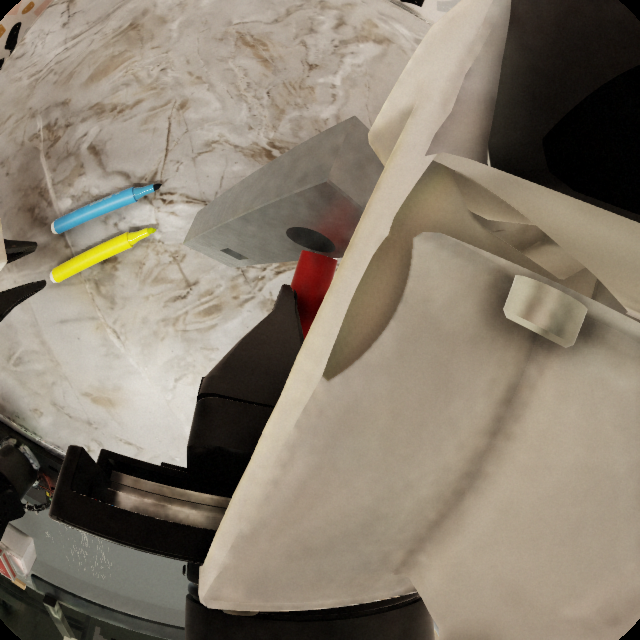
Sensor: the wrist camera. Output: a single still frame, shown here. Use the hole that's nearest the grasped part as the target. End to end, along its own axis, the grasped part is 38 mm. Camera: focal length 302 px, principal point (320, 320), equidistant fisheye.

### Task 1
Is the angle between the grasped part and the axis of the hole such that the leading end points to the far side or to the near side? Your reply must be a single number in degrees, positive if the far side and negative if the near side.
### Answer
-15
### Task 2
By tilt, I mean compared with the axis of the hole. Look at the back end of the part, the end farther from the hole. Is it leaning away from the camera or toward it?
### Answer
Away
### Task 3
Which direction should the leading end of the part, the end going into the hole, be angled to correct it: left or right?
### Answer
right
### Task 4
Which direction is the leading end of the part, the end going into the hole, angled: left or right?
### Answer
left
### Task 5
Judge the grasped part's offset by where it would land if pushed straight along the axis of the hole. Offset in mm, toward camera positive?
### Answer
-4.1 mm
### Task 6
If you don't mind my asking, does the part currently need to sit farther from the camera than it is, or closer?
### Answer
closer
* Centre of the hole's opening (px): (310, 240)
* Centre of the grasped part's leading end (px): (319, 255)
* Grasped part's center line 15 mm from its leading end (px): (309, 290)
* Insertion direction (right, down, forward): [0.33, -0.94, 0.13]
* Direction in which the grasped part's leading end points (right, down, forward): [0.28, -0.95, -0.14]
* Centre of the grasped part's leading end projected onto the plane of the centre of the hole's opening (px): (322, 248)
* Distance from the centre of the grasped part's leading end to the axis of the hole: 7.0 mm
